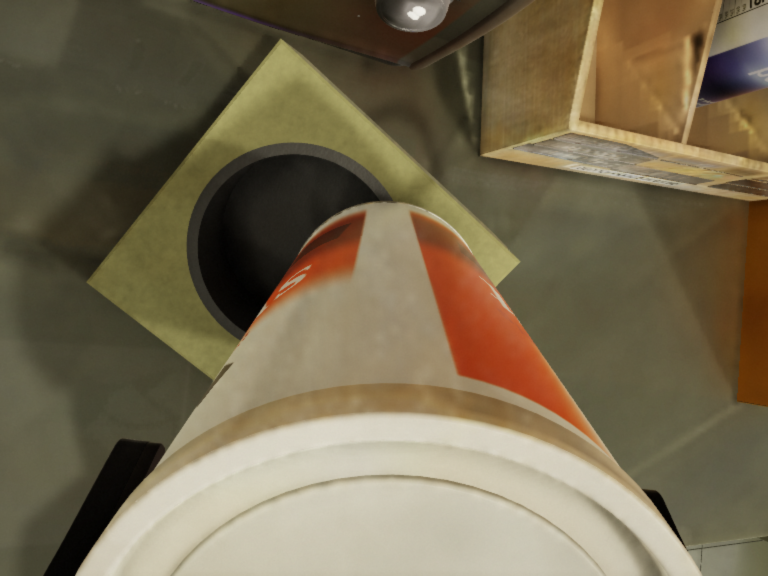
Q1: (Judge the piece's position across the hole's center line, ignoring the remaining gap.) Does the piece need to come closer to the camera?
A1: Yes.
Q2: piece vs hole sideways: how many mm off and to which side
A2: 37.5 mm, right
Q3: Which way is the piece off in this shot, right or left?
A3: It's off to the right.
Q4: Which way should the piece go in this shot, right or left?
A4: It should go left.
